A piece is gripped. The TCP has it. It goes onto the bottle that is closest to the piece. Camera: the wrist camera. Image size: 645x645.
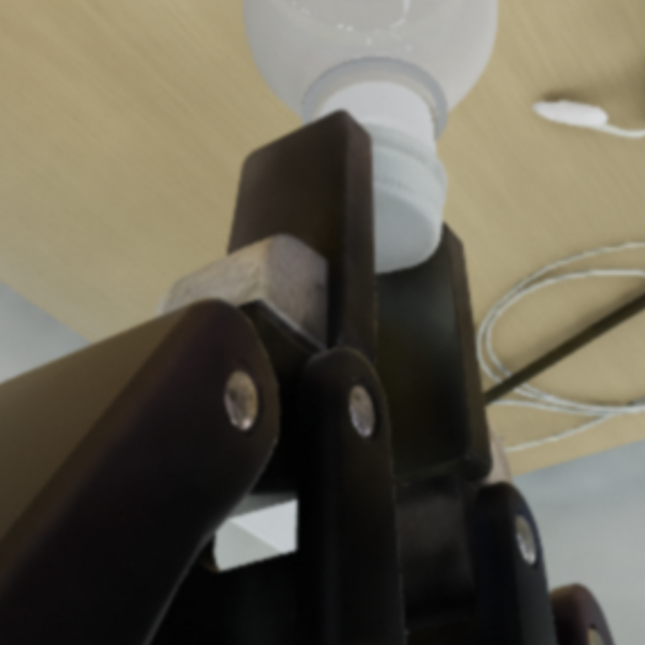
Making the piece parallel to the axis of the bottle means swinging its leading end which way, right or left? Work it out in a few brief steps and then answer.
Leading end at (368, 173)
10 mm back along its center line: (360, 224)
If it were straight, that would be at (369, 222)
The difference has a component of 9.1 px left
At about 5.93 px/mm, that's 9.1 / 5.93 = 1.5 mm
Its rear end leans asin(1.5 / 10) = 9° that way, so its leading end points right
=> Left

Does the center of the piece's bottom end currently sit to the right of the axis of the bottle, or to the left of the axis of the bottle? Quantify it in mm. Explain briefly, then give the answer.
Leading end at (368, 173), bottle at (376, 160)
Gap along the axis ≈ 3.2 mm
Pushed straight on, it lands at (368, 160)
Its miss has a component of 8.1 px left
Scale that way ≈ 5.41 px/mm
Offset = 8.1 / 5.41 = 1.5 mm
=> 1.5 mm left

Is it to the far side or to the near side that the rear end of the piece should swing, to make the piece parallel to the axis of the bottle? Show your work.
Leading end at (368, 173)
10 mm back along its center line: (360, 224)
If it were straight, that would be at (369, 222)
The difference has a component of 2.7 px to the far side
At about 3.83 px/mm, that's 2.7 / 3.83 = 0.7 mm
Its rear end leans asin(0.7 / 10) = 4° that way, so its leading end points to the near side
=> Near side
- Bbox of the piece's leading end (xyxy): [292, 121, 446, 219]
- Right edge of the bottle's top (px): (436, 158)
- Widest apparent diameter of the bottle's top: 120 px
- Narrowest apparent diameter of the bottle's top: 83 px
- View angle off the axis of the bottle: 49°
